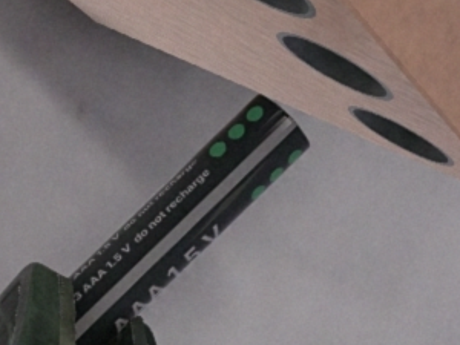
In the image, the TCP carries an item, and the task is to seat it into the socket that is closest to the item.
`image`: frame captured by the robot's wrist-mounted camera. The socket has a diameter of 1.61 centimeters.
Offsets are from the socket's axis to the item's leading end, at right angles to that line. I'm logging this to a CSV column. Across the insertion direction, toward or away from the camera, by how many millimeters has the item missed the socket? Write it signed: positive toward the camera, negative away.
-2
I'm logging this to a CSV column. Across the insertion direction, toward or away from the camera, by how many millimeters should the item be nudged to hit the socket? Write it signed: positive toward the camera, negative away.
2
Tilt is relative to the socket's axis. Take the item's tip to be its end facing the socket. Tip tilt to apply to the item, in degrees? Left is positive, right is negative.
+16°
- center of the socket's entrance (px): (334, 66)
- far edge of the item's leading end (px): (283, 123)
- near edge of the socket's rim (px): (340, 55)
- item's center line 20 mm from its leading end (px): (183, 218)
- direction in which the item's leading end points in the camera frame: [0.72, -0.69, 0.09]
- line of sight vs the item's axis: 81°
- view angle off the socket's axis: 78°
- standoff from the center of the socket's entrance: 9 mm
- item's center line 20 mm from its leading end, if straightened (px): (214, 243)
